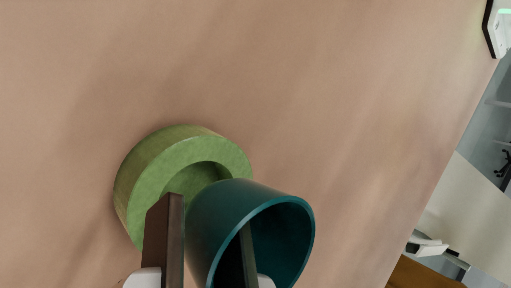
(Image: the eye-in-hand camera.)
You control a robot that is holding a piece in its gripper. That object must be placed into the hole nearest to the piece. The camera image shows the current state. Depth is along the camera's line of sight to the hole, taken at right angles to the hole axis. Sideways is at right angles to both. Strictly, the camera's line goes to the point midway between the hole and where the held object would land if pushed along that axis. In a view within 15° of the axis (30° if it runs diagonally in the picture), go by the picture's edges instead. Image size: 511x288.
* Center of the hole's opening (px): [199, 201]
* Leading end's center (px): [217, 215]
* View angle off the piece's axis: 45 deg
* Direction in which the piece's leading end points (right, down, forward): [-0.62, -0.29, 0.73]
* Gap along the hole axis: 38.2 mm
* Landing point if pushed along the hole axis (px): [187, 188]

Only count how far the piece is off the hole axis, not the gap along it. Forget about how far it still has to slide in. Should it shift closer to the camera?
No

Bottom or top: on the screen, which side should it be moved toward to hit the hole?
bottom

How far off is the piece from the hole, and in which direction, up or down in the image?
1.3 mm up
